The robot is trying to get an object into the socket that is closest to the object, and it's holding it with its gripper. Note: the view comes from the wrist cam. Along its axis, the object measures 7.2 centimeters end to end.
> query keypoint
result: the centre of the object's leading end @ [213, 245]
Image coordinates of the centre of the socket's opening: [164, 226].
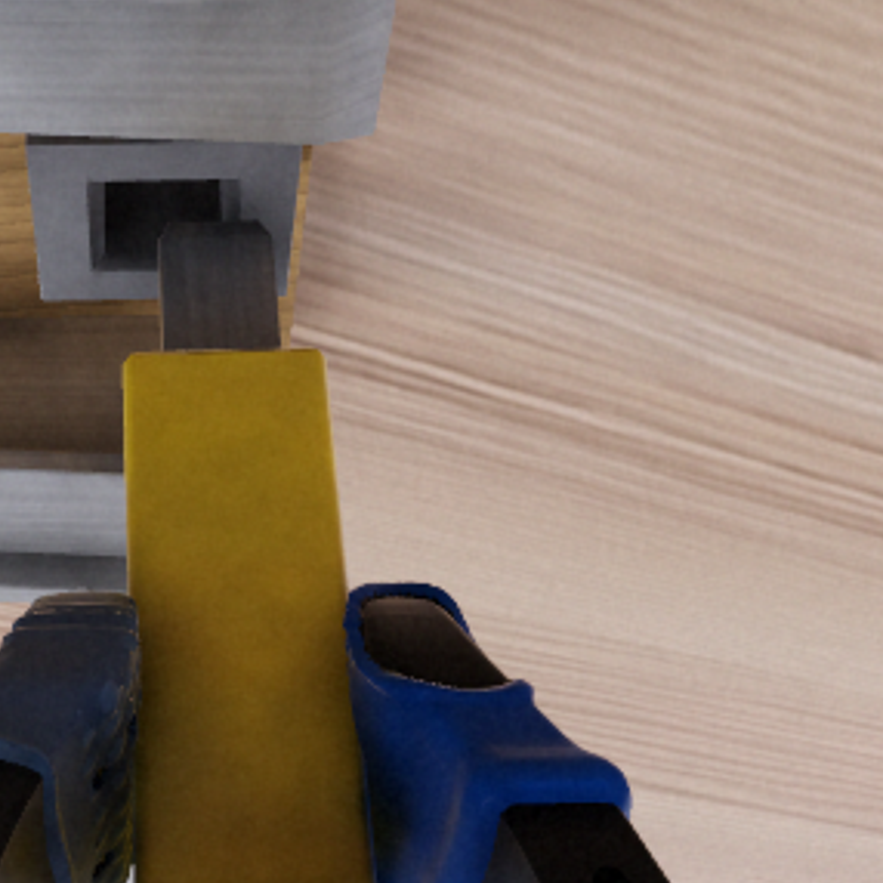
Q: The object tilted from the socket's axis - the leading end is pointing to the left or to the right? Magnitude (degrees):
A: 1° left

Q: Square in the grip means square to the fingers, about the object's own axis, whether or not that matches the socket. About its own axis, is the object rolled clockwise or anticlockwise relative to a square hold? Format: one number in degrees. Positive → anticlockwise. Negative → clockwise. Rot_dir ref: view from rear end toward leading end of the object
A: 0

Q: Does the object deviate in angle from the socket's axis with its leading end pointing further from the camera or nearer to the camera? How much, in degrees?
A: 1° nearer

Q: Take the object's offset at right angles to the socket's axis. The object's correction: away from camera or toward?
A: Toward the camera.

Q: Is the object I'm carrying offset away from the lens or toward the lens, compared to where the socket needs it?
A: It's offset away from the lens.

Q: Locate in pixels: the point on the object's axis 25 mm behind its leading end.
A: [224, 449]

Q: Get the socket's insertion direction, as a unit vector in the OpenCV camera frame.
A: [-0.03, -0.83, 0.56]

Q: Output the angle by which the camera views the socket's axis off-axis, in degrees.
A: 53

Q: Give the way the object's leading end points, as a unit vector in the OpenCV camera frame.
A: [-0.04, -0.84, 0.54]

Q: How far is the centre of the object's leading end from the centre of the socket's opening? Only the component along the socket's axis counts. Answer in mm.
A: 0.3 mm

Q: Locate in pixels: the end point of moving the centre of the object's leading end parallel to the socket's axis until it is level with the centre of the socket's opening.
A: [212, 243]
